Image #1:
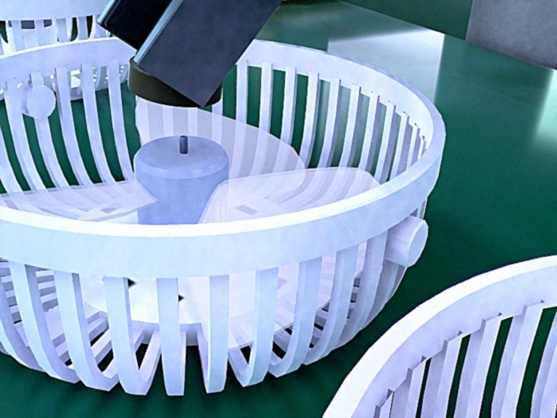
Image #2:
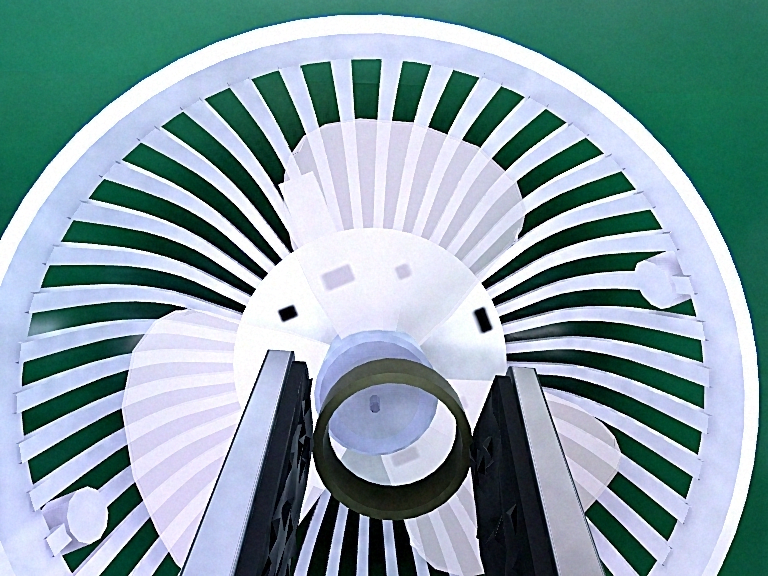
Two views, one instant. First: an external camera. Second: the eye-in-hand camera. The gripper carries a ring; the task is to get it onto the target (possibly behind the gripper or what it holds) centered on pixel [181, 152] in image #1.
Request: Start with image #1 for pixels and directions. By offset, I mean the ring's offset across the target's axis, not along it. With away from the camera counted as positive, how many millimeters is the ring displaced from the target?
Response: 2.0 mm

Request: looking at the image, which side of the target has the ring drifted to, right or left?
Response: left

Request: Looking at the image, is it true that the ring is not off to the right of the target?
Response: Yes

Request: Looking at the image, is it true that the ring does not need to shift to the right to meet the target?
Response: No

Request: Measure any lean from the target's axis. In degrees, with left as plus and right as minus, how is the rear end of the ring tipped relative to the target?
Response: -7°

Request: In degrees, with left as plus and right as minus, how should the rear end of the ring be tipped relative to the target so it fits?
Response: +7°

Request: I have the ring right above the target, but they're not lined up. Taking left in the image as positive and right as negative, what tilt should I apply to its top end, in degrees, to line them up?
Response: 7°
